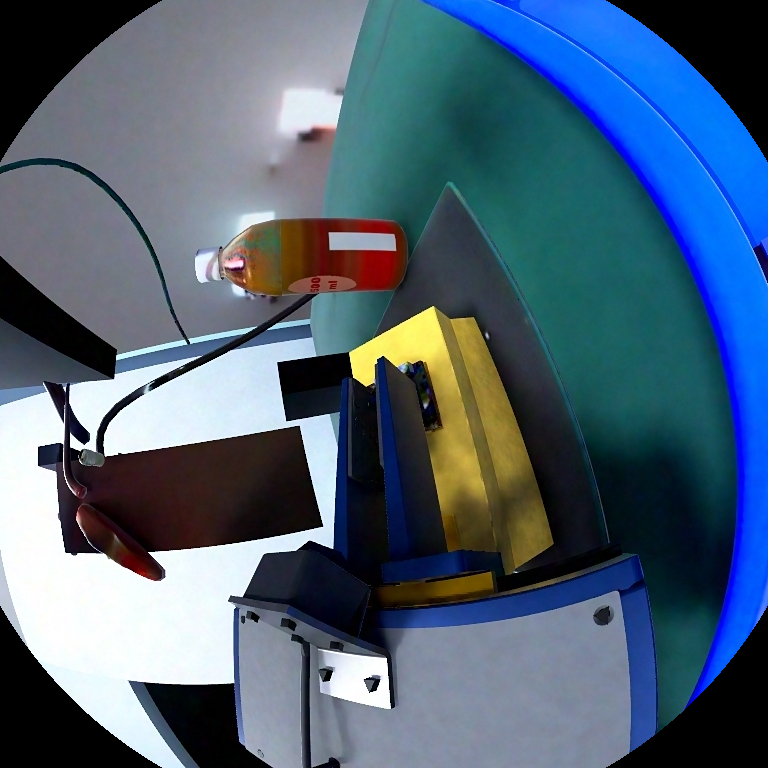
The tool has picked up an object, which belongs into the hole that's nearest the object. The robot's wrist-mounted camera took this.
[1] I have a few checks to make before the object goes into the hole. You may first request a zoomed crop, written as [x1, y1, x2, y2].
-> [320, 320, 500, 500]
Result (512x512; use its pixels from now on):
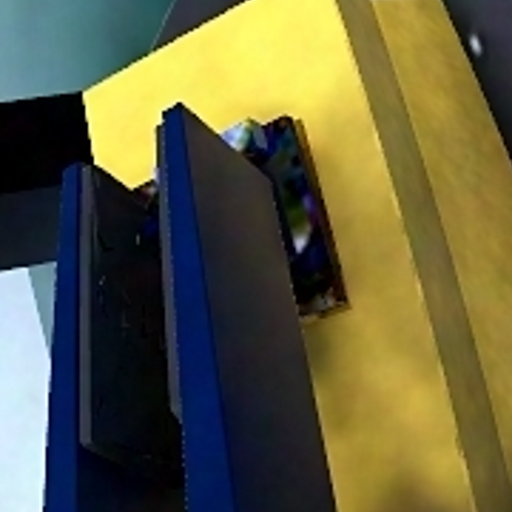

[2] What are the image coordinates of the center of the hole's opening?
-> (243, 242)

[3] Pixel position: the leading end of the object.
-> (236, 243)

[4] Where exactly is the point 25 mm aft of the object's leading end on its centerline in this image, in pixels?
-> (163, 226)

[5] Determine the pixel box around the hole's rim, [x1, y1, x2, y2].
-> [150, 116, 352, 362]

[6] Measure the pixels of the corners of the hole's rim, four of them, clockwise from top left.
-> (150, 185), (301, 116), (352, 309), (186, 362)

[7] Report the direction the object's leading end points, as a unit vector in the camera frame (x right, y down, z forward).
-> [0.55, 0.17, 0.82]

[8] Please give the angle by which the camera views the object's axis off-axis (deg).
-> 31°

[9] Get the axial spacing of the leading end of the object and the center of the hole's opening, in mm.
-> 1.7 mm

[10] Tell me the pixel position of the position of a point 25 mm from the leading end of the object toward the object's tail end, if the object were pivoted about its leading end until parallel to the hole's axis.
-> (157, 228)

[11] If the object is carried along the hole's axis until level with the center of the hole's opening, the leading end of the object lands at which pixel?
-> (241, 244)

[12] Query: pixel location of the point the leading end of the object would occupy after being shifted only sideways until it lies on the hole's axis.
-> (238, 241)

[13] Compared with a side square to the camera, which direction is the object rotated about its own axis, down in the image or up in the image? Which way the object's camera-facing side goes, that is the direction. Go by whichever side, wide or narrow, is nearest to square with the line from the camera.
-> Up

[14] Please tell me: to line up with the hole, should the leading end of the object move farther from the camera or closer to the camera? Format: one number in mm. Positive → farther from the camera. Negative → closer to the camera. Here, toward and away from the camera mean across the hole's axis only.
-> -0.4

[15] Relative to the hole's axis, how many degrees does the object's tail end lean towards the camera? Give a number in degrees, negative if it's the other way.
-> 3

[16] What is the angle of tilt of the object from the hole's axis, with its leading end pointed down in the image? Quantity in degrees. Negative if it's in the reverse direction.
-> 1

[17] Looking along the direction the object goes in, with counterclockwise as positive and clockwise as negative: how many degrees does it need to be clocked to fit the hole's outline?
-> -2°

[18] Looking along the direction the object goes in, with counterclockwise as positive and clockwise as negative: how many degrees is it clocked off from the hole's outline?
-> 2°
